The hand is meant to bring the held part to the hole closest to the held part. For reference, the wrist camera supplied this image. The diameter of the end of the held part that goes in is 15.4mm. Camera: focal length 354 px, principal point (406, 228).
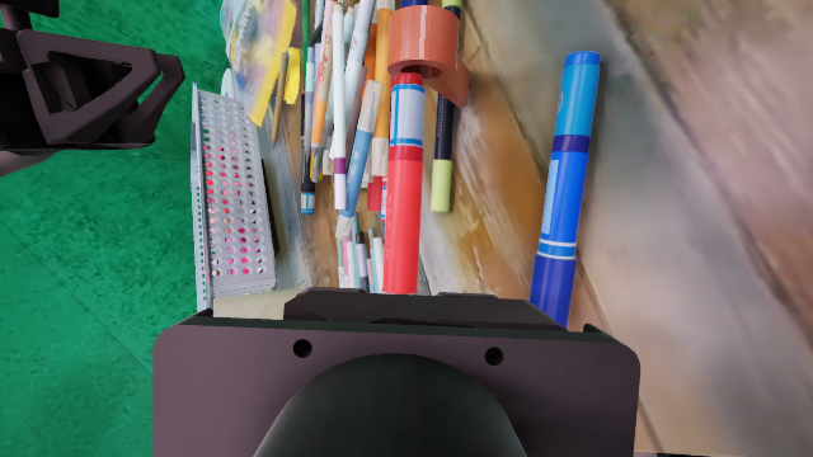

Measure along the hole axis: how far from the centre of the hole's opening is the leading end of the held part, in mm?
4 mm

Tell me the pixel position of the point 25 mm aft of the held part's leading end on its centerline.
(406, 131)

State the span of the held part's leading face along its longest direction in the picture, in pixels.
30

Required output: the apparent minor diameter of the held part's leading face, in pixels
11

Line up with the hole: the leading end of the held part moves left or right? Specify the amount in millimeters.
6 mm right

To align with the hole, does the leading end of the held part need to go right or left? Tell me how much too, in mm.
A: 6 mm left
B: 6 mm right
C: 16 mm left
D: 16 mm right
B

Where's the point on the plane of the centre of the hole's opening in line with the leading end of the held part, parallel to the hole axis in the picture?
(409, 67)

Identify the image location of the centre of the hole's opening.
(421, 72)

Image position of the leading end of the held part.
(409, 77)

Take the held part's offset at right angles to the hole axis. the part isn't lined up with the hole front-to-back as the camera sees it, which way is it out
forward, toward the camera

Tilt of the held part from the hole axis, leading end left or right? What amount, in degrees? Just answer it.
0°

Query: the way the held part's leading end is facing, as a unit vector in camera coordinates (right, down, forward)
[0.04, -1.00, -0.04]

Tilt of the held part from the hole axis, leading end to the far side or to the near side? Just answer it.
far side

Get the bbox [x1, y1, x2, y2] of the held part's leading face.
[394, 71, 424, 82]
